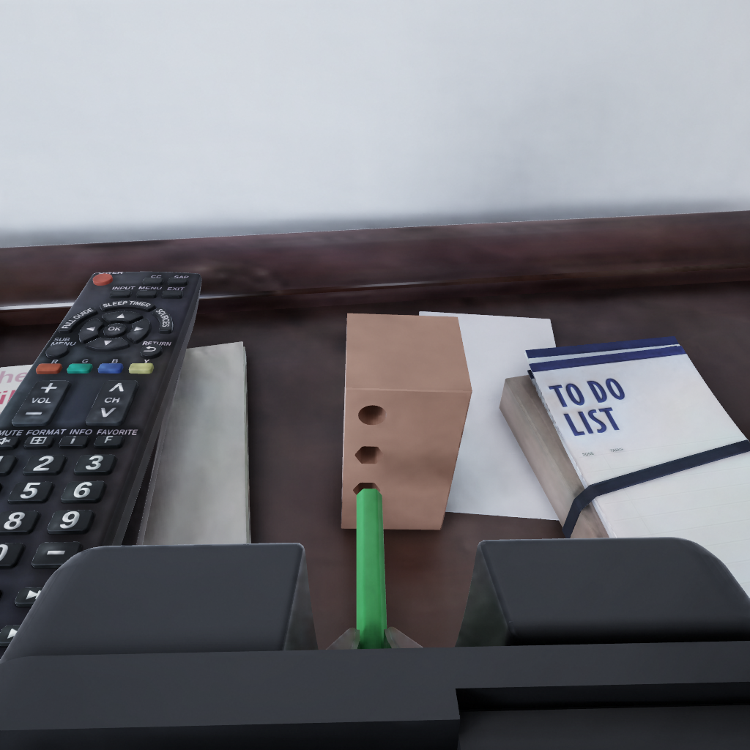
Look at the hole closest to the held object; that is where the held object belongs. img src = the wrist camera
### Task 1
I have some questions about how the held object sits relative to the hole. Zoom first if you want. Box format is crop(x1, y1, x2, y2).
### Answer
crop(290, 390, 480, 580)
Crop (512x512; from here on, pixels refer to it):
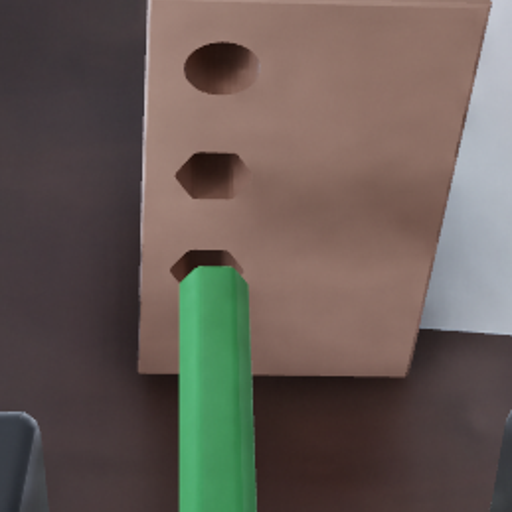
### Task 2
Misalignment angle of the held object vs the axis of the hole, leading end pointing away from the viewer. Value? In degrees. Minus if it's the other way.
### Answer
-1
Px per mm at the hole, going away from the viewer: 5.3
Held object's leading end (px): (213, 282)
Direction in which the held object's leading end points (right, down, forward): [-0.02, -0.69, 0.72]
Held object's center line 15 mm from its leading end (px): (216, 399)
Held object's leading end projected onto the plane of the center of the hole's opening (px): (211, 157)
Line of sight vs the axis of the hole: 50 degrees
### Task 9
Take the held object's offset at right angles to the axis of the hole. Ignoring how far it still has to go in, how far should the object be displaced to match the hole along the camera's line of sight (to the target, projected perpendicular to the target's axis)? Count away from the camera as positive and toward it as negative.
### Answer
+3.5 mm
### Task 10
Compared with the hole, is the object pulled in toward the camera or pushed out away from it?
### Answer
Pulled in
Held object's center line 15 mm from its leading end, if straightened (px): (215, 397)
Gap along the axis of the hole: 18.5 mm
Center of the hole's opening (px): (214, 176)
